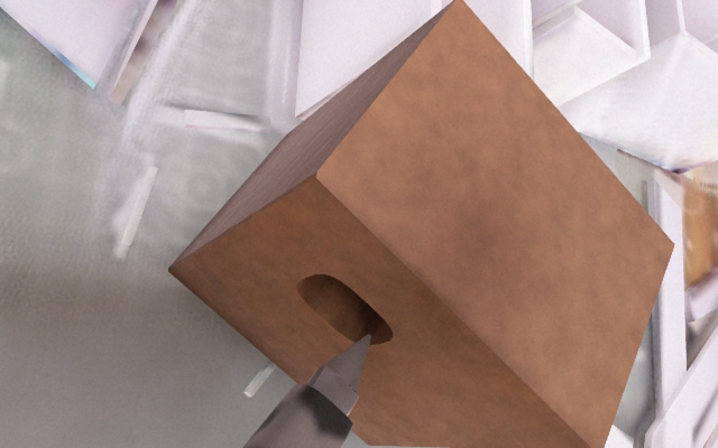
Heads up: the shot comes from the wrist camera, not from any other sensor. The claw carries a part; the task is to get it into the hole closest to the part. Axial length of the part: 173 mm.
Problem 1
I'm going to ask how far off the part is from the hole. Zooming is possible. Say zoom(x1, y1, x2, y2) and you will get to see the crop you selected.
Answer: zoom(290, 178, 560, 448)
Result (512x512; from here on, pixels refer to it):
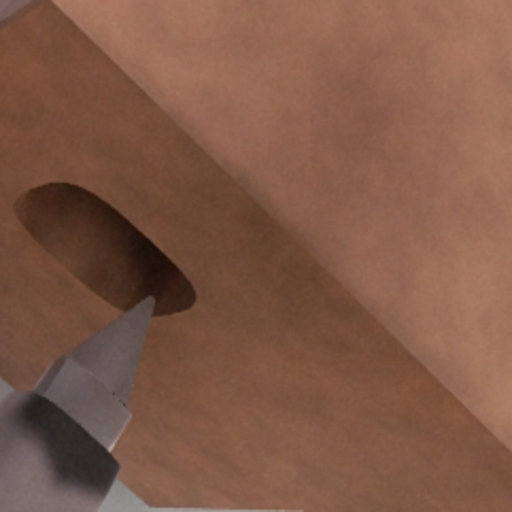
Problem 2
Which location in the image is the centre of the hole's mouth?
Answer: [102, 252]
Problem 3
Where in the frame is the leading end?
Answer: [152, 297]
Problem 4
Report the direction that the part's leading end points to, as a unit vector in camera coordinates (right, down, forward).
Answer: [0.52, -0.68, 0.51]
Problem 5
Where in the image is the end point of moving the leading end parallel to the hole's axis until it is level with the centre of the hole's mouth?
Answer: [157, 289]
